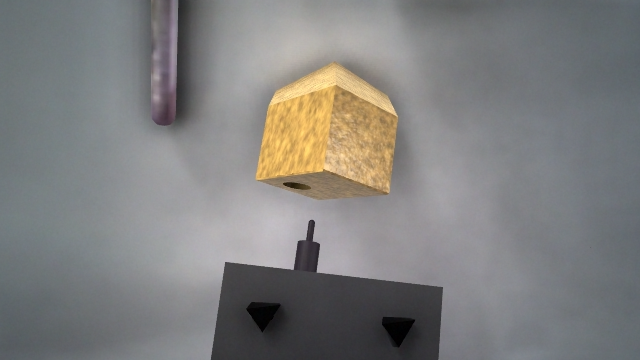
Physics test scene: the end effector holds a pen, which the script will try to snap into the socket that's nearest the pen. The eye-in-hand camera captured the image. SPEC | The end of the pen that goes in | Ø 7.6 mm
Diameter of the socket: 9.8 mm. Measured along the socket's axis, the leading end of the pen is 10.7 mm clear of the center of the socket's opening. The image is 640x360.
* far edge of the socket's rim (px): (296,189)
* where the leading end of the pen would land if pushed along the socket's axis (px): (316,189)
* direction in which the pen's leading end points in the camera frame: [0.13, -0.93, 0.35]
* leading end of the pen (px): (312,219)
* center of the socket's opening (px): (297,186)
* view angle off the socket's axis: 78°
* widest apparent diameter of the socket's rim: 28 px
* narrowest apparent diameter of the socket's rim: 6 px
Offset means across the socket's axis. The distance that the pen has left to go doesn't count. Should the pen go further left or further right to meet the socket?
left
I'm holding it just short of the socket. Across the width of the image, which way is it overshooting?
To the right.
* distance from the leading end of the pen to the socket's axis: 7 mm
